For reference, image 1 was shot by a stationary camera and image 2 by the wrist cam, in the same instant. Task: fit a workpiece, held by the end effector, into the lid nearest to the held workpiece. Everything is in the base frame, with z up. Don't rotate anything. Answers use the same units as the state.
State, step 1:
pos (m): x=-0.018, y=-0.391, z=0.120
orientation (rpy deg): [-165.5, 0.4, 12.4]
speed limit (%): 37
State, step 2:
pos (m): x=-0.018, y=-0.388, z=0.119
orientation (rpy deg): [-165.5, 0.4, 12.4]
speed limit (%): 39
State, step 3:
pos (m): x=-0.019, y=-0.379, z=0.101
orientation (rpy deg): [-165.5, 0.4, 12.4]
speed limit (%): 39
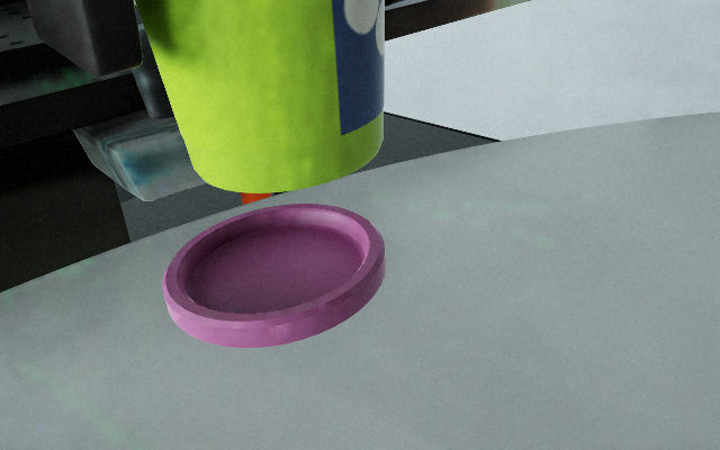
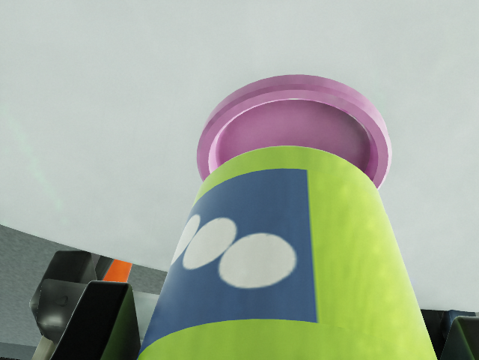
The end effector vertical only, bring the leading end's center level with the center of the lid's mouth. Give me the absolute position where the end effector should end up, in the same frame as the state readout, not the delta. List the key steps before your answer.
Now at x=-0.019, y=-0.379, z=0.101
Move by x=0.000, y=0.000, z=-0.026
x: -0.019 + 0.000 = -0.019
y: -0.379 + 0.000 = -0.379
z: 0.101 - 0.026 = 0.075
So: x=-0.019, y=-0.379, z=0.075
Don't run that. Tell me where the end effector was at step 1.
x=-0.018, y=-0.391, z=0.120
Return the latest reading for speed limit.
39%
